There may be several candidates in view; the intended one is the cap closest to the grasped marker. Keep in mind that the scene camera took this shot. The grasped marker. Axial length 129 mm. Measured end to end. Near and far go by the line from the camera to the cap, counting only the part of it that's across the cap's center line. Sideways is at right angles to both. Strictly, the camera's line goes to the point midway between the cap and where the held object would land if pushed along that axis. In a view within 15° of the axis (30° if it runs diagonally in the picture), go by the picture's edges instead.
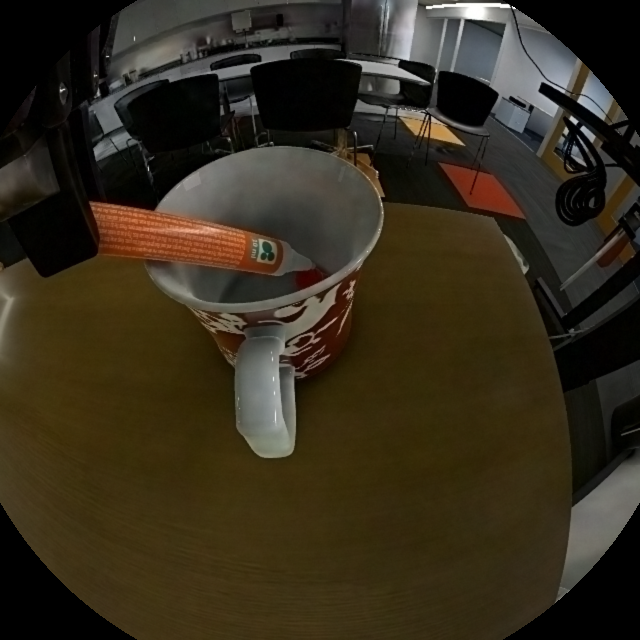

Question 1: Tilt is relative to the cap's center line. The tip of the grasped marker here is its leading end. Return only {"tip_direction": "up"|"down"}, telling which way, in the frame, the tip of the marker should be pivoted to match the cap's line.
{"tip_direction": "down"}
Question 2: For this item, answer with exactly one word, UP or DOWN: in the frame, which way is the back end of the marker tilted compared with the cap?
DOWN
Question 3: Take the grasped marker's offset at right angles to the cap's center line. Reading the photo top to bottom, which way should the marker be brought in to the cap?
Toward the bottom
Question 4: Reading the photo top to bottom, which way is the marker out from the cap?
Toward the top
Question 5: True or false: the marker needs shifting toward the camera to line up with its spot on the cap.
False
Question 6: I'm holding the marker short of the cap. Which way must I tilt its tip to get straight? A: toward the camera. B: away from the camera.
B
